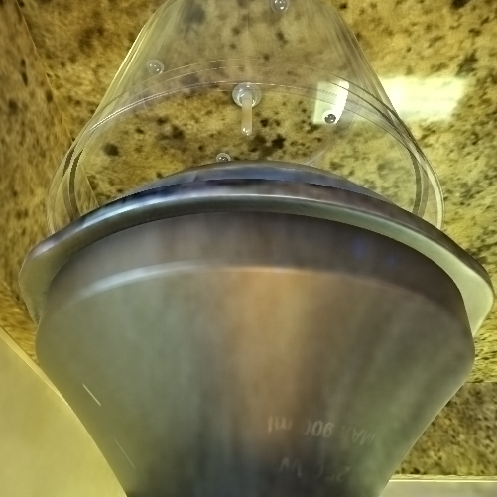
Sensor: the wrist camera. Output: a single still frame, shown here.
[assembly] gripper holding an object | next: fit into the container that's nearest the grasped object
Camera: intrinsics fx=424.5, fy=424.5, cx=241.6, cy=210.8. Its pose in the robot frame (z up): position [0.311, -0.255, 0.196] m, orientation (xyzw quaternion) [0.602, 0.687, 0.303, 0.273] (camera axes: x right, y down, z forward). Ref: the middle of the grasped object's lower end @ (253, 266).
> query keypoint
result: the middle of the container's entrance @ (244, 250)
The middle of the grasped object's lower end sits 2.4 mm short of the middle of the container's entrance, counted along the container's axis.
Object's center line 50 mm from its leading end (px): (251, 410)
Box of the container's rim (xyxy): [57, 90, 435, 333]
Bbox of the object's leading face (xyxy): [107, 157, 400, 331]
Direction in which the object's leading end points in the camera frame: [0.03, -0.75, 0.66]
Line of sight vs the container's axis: 53°
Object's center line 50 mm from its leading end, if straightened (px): (254, 410)
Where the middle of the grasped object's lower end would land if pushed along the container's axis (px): (253, 260)
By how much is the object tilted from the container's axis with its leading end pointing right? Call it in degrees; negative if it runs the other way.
1
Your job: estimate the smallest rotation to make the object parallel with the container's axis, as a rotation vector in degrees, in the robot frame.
[-1, 0, 0]
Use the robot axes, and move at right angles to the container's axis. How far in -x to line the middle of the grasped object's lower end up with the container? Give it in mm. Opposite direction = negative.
5.7
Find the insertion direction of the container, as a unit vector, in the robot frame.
[0.00, 0.00, -1.00]
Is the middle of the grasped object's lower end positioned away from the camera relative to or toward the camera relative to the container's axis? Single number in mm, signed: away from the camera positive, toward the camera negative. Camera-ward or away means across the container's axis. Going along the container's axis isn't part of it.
6.2
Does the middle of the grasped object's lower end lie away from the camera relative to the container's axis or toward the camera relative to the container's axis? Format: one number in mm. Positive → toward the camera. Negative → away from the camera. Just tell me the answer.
-6.2
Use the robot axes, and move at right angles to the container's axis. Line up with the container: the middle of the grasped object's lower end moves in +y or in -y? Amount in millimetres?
-y, 4.1 mm
